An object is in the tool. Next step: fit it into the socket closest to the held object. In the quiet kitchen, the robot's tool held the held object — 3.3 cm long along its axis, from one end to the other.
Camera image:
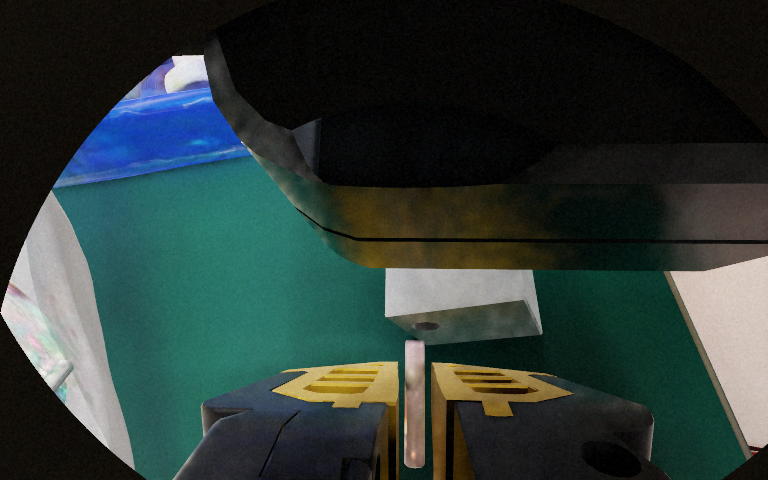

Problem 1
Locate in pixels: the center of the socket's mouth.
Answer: x=425, y=326

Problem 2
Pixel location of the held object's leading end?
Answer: x=414, y=340

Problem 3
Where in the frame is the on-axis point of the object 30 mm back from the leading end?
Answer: x=414, y=453

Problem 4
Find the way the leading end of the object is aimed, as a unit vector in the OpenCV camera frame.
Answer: [0.02, -0.97, 0.23]

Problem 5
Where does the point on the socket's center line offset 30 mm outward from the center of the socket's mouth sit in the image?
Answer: x=428, y=436

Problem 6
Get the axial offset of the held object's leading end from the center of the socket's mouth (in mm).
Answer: 5 mm

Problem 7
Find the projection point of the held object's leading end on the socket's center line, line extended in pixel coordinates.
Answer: x=426, y=342

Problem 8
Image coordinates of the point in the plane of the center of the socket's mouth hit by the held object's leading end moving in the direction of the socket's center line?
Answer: x=414, y=324

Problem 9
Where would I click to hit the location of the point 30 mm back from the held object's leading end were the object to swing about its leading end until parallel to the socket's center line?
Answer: x=416, y=457

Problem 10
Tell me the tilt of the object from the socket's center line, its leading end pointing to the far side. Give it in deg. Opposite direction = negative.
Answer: -15

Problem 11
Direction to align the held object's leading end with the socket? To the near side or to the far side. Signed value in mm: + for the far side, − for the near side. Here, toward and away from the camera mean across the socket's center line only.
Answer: 3

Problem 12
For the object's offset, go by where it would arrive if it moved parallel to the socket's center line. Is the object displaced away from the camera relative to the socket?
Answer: No
